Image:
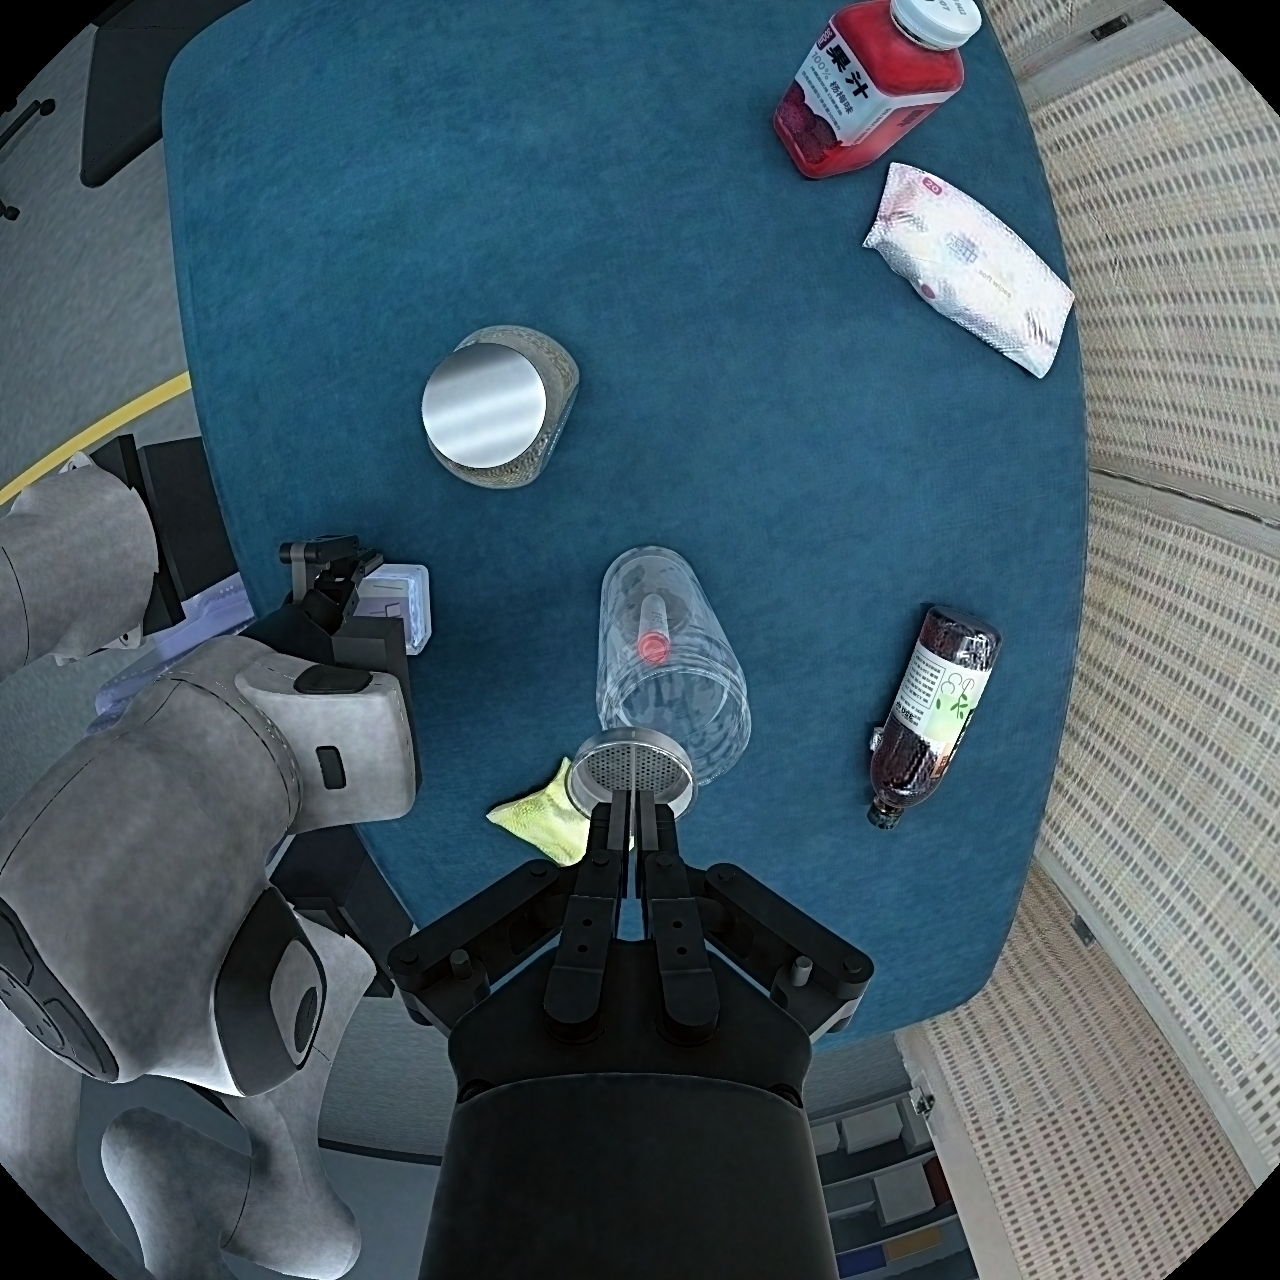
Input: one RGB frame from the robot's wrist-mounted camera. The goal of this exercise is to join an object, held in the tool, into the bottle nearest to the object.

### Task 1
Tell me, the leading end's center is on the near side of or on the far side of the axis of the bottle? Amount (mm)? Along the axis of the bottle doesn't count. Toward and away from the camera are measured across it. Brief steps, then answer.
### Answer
Leading end at (633, 766), bottle at (678, 733)
Gap along the axis ≈ 6.2 mm
Pushed straight in, it lands at (632, 757)
Its miss has a component of 17.8 px to the far side
Scale that way ≈ 2.07 px/mm
Offset = 17.8 / 2.07 = 8.6 mm
Answer: Far side, 8.6 mm
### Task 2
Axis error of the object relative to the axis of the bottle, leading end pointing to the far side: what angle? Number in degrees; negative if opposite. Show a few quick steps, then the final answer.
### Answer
Leading end at (633, 766)
10 mm back along its center line: (631, 784)
If it were straight, that would be at (634, 781)
The difference has a component of 3.1 px to the far side
At about 2.07 px/mm, that's 3.1 / 2.07 = 1.5 mm
Its tail end leans asin(1.5 / 10) = 9° that way, so its leading end points to the near side
Answer: -9
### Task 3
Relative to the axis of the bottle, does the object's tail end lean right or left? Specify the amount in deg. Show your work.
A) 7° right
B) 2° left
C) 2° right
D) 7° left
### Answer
Leading end at (633, 766)
10 mm back along its center line: (631, 784)
If it were straight, that would be at (634, 781)
The difference has a component of 3.4 px left
At about 2.61 px/mm, that's 3.4 / 2.61 = 1.3 mm
Its tail end leans asin(1.3 / 10) = 7° that way, so its leading end points right
Answer: D
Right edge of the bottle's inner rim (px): (745, 724)
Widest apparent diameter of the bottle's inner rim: 134 px
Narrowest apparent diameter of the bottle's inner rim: 111 px
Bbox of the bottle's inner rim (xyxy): [611, 673, 744, 787]
